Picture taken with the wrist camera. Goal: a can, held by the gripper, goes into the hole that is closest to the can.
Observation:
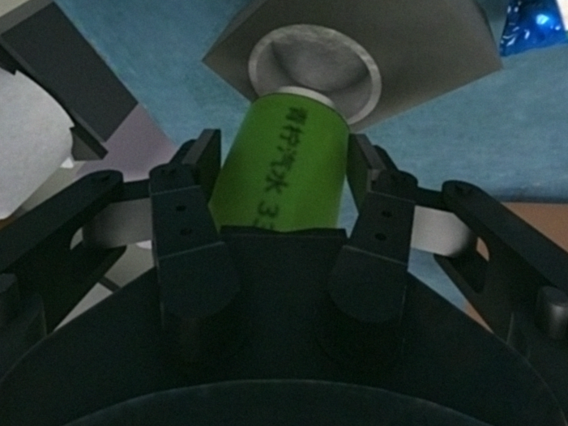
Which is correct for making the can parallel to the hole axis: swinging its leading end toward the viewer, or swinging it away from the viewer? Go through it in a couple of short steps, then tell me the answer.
If it were straight, the can would be seen about 49° from end-on
It's seen about 55° from end-on
Its tail end leans 55 - 49 = 6° away from the viewer, so its leading end points toward the viewer
Answer: away

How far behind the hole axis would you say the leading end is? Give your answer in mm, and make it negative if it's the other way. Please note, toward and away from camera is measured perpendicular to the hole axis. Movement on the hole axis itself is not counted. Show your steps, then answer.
Leading end at x=300, y=117, hole at x=312, y=82
Gap along the axis ≈ 6.5 mm
Pushed straight in, it lands at x=303, y=109
Its miss has a component of 28.3 px away from the viewer
Scale that way ≈ 1.35 px/mm
Offset = 28.3 / 1.35 = 21.0 mm
Answer: +21.0
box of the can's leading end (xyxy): [255, 85, 347, 145]
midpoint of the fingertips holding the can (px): x=284, y=154
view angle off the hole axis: 43 deg
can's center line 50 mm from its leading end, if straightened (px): x=272, y=204
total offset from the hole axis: 21.0 mm
